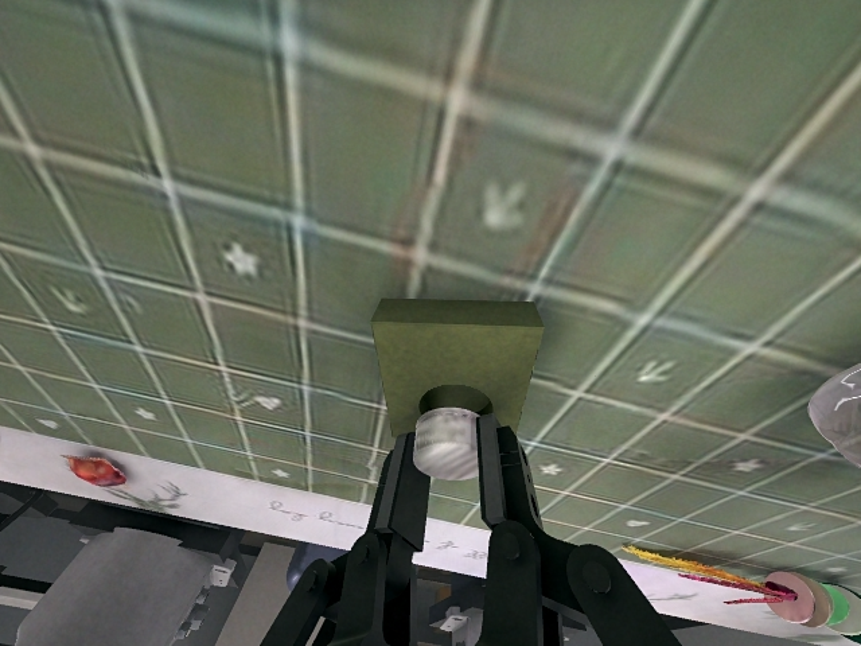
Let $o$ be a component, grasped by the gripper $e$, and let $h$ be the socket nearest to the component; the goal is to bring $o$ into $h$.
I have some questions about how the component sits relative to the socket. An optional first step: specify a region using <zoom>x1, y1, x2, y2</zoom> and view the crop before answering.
<zoom>360, 320, 530, 490</zoom>
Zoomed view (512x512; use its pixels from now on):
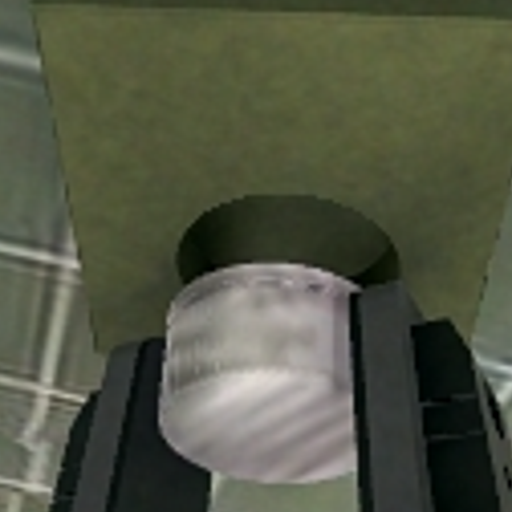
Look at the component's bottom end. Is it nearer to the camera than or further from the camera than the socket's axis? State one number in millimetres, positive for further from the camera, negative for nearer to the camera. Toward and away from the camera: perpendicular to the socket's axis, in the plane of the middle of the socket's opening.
0
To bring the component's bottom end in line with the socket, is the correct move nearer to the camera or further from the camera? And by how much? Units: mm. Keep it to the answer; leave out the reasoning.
0 mm
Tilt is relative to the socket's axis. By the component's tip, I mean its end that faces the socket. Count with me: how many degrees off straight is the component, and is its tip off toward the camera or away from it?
3 degrees, toward the camera.
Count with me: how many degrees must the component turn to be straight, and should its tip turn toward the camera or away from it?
3 degrees, away from the camera.
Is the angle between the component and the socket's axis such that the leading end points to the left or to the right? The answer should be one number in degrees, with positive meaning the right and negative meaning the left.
-2
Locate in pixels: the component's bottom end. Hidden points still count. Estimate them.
[274, 324]
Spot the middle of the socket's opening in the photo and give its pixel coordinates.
[286, 270]
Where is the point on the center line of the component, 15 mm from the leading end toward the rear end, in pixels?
[274, 428]
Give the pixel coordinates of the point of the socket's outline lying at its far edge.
[284, 336]
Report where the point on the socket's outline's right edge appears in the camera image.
[400, 277]
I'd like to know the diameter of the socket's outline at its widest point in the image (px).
225 px
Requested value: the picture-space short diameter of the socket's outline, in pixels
142 px
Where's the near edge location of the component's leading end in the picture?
[275, 261]
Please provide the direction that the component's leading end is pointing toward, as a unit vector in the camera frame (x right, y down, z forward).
[0.06, -0.62, 0.78]
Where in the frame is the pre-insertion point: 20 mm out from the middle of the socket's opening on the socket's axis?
[283, 391]
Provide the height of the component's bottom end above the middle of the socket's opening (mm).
10 mm
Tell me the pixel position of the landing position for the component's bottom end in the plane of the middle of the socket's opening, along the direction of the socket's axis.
[276, 269]
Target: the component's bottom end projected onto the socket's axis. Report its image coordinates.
[285, 325]
